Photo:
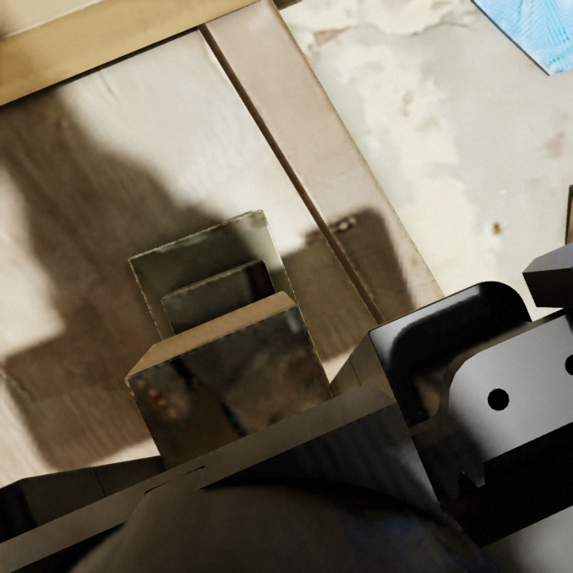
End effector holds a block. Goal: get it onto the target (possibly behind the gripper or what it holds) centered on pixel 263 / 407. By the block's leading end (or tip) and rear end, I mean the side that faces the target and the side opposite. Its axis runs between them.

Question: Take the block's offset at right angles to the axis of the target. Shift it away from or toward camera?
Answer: Away

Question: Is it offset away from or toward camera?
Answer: Toward

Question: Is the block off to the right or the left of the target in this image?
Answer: The left

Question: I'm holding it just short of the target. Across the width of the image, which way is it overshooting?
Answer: To the left.

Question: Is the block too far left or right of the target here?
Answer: left
